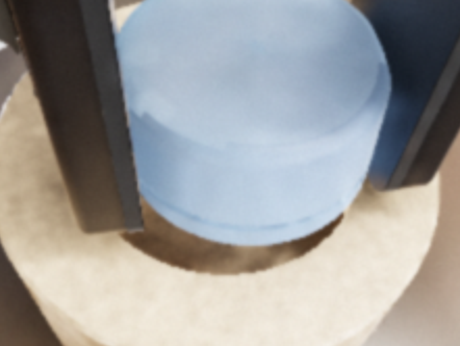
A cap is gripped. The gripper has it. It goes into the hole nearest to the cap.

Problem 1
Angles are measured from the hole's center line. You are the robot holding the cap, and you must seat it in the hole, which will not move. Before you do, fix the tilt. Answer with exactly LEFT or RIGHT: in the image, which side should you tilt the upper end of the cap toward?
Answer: RIGHT
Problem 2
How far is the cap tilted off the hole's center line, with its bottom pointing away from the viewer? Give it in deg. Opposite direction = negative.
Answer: -4
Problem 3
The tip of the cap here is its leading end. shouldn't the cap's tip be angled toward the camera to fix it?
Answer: no
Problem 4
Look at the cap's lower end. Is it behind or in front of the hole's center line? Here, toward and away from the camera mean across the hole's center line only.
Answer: in front
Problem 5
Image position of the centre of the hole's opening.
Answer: (224, 148)
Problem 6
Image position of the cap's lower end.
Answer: (248, 144)
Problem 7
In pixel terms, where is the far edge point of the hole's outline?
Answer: (235, 47)
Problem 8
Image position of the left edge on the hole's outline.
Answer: (83, 132)
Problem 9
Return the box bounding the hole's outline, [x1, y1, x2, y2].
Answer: [81, 45, 358, 274]
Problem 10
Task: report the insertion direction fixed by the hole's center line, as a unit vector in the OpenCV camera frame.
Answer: [-0.12, 0.48, 0.87]
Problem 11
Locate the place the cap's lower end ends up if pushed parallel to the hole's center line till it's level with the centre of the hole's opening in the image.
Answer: (247, 154)
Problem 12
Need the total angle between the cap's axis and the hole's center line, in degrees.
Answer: 5°
